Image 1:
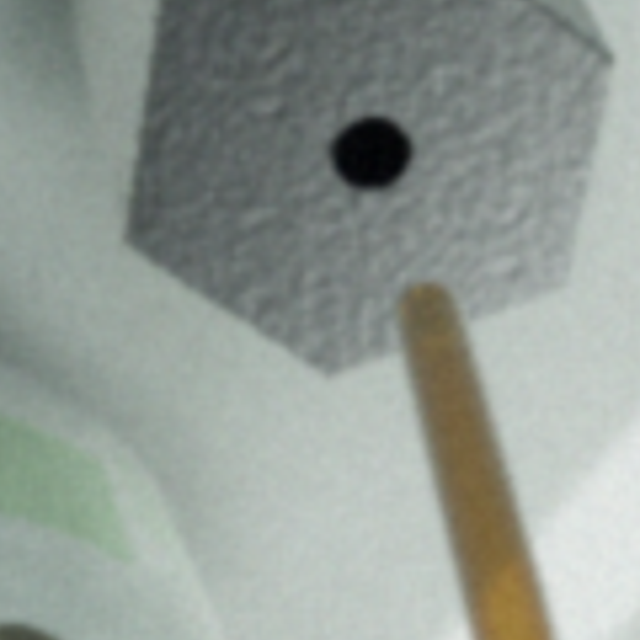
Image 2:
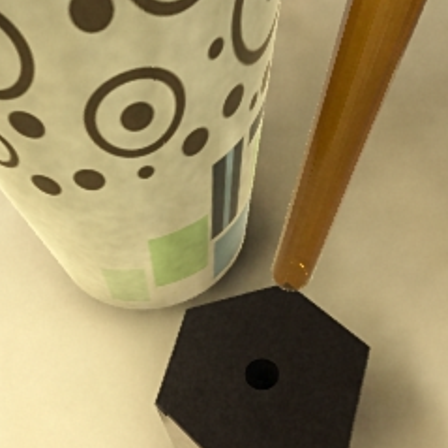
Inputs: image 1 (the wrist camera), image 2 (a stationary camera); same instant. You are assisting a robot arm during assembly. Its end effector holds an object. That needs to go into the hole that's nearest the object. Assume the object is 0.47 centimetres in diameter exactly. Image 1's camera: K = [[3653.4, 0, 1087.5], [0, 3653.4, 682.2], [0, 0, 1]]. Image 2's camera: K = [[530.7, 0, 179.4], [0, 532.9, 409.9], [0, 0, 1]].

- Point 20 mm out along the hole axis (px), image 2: (265, 311)
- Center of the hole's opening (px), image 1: (371, 153)
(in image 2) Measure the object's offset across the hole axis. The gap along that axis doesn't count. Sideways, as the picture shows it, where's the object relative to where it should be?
Too far right
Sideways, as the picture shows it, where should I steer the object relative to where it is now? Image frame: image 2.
Further left
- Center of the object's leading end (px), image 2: (290, 276)
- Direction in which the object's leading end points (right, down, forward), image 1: [-0.26, -0.46, 0.85]
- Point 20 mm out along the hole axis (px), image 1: (416, 281)
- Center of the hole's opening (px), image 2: (261, 374)
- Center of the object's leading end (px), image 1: (426, 311)
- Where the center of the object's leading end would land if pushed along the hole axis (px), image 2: (277, 378)
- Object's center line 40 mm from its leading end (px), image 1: (498, 575)
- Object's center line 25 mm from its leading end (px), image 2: (359, 77)
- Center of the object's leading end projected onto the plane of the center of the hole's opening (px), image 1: (360, 121)
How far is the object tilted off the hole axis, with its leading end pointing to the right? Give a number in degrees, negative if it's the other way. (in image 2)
-7.2
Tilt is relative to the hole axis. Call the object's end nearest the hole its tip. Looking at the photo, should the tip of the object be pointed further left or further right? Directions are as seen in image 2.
It should be pointed further right.
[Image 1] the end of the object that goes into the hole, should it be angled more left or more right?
left
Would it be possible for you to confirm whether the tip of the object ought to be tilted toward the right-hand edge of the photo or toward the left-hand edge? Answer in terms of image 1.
It ought to be tilted toward the left-hand edge.
